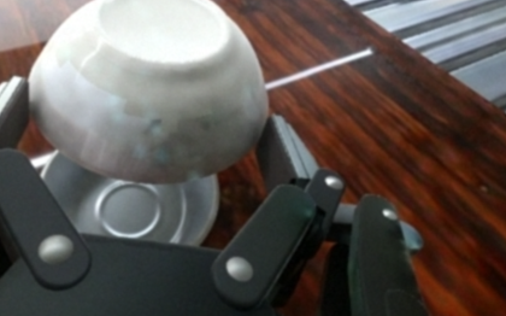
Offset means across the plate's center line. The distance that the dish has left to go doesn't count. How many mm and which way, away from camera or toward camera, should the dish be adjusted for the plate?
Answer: 31 mm toward the camera.
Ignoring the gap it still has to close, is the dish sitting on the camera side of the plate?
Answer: No
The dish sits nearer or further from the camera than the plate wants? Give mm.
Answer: Further, 31 mm.
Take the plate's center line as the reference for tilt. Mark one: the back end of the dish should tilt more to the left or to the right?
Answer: left
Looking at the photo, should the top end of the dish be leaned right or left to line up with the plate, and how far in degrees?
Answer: Left, 5°
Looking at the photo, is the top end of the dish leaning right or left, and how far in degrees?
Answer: Right, 5°
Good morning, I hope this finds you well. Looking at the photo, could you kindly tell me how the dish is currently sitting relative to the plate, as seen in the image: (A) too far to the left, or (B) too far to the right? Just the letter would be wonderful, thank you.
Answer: B
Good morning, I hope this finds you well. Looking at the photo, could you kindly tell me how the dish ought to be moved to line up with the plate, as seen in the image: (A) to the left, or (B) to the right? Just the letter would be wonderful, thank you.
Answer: A
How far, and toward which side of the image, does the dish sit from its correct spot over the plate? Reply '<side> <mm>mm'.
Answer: right 10mm
